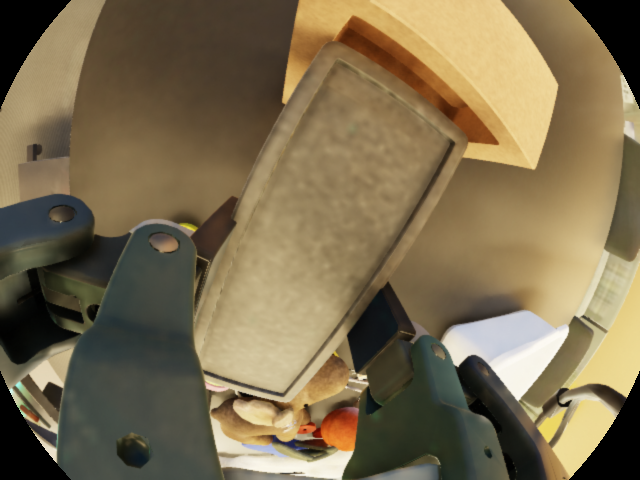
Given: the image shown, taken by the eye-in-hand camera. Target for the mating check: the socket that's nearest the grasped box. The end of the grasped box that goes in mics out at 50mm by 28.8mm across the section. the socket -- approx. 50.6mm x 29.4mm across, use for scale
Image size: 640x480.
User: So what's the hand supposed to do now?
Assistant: Twist the grasped box 3 degrees clockwise, as seen from its rear end. Move the grasped box 4.6 mm right and 9.2 mm towards the camera. Then slide it straight in.

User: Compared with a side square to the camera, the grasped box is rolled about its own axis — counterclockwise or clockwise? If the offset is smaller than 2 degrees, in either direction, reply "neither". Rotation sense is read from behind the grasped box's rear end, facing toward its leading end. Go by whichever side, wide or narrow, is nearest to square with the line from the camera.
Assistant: clockwise

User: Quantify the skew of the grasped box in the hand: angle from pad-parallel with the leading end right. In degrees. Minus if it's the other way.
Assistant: 0

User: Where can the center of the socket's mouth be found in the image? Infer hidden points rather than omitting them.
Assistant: (410, 91)

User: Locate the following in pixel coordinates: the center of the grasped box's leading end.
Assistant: (389, 95)

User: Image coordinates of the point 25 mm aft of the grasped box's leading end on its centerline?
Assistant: (352, 161)

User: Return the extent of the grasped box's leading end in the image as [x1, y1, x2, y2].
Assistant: [315, 34, 471, 139]

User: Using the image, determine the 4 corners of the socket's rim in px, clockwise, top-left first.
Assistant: (349, 11), (501, 145), (439, 141), (321, 58)

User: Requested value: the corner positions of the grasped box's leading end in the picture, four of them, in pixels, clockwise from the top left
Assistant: (329, 34), (471, 138), (423, 139), (315, 70)

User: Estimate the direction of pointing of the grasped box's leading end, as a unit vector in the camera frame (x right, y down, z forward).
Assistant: [0.47, -0.85, -0.24]

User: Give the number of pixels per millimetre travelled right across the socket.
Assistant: 3.6

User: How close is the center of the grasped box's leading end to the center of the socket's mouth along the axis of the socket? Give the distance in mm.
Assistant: 0.5 mm

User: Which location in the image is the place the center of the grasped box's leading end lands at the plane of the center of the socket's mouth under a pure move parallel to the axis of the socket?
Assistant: (390, 94)

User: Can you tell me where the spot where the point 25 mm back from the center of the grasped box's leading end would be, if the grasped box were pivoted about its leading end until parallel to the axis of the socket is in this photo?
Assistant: (352, 161)

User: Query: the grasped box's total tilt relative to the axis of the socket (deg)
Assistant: 1
